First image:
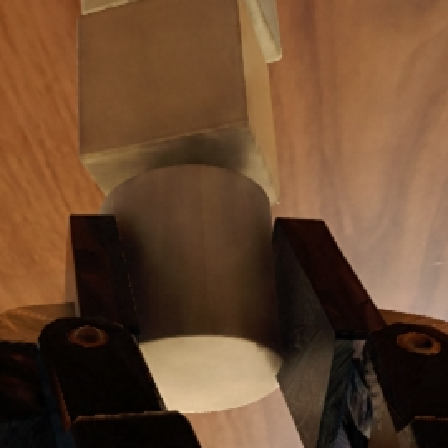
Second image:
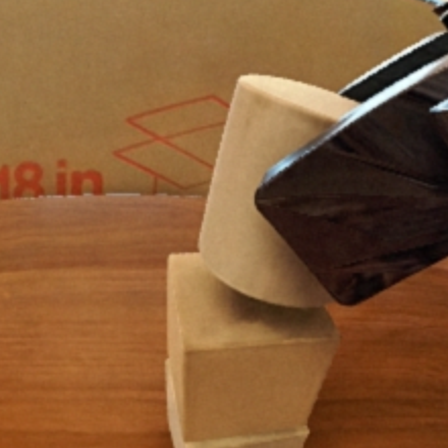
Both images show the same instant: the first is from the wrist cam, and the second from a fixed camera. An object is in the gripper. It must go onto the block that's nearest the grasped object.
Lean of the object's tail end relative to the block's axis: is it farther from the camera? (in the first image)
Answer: No
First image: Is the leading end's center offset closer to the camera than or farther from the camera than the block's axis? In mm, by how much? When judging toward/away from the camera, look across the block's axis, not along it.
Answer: 3.8 mm closer
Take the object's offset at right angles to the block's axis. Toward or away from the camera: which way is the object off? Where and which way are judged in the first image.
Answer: Toward the camera
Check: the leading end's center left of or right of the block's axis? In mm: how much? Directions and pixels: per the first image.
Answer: 0.3 mm left
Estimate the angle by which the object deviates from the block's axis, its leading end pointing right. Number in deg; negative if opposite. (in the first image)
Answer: 0
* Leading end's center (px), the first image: [183, 213]
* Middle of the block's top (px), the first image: [183, 182]
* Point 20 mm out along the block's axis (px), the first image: [190, 288]
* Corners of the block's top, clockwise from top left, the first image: [75, 158], [248, 122], [283, 205], [129, 232]
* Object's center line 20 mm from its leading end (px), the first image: [190, 319]
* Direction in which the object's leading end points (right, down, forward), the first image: [0.03, -0.87, 0.50]
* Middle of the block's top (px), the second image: [248, 290]
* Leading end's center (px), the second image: [275, 258]
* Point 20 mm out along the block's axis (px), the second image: [266, 197]
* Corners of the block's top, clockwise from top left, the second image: [167, 252], [296, 250], [344, 337], [181, 350]
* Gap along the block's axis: 7.9 mm
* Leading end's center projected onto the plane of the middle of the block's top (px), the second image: [268, 291]
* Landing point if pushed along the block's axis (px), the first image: [181, 171]
